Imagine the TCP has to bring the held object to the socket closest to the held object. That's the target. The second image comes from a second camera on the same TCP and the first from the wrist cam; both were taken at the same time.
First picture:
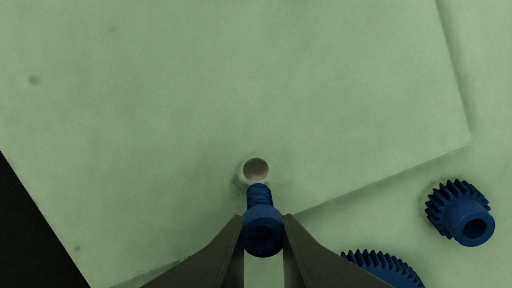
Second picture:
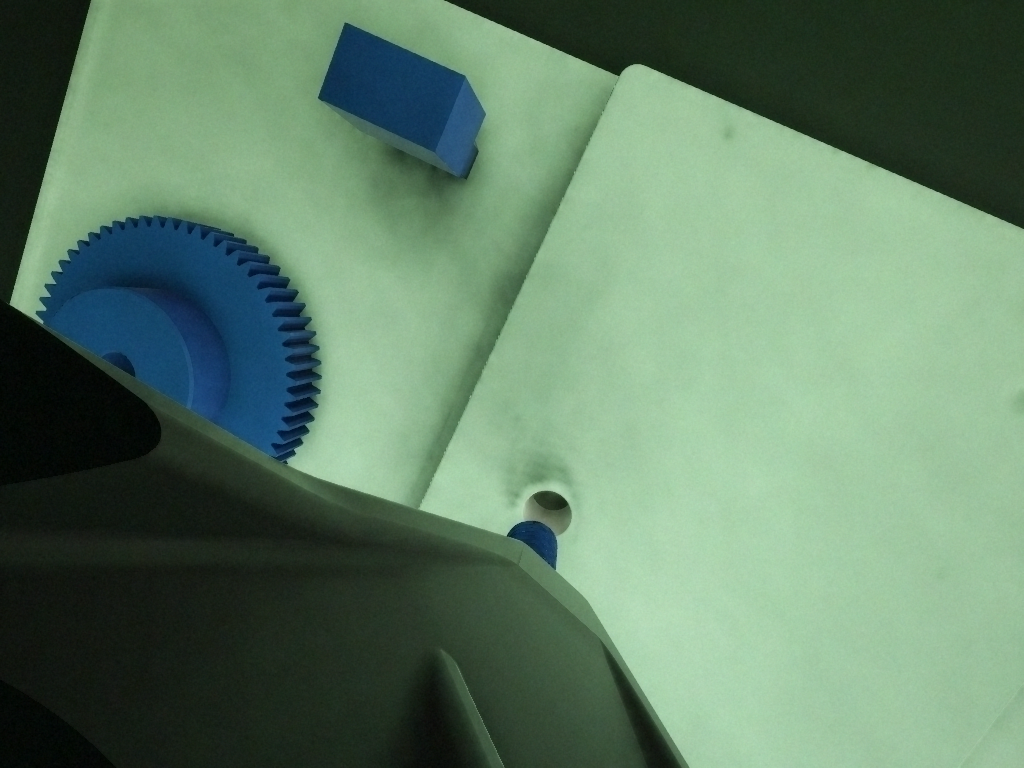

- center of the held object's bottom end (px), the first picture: [258, 194]
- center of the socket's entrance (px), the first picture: [255, 170]
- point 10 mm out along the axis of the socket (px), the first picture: [257, 182]
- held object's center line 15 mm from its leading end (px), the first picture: [261, 215]
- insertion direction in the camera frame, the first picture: [-0.06, -0.35, 0.93]
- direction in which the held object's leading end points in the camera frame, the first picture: [-0.04, -0.32, 0.95]
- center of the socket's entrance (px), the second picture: [547, 514]
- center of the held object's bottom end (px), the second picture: [531, 544]
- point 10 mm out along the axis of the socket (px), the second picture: [541, 537]
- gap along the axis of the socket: 15.8 mm
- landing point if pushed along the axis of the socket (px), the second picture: [541, 507]
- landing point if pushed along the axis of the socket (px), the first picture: [255, 174]
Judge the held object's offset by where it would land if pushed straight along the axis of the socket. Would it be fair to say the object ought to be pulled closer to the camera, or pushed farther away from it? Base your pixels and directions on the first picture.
pulled
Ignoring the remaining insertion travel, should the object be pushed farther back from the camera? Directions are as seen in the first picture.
No.
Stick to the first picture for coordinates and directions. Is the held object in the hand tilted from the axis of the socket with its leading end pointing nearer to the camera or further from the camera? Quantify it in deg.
2° further
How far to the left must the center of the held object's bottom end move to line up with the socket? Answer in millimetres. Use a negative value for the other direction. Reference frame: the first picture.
-0.3
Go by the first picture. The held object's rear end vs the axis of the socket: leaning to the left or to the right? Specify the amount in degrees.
1° left
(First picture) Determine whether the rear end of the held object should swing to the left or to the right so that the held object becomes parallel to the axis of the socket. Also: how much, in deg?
1° right
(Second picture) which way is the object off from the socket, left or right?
left
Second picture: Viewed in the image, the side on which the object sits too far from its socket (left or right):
Left
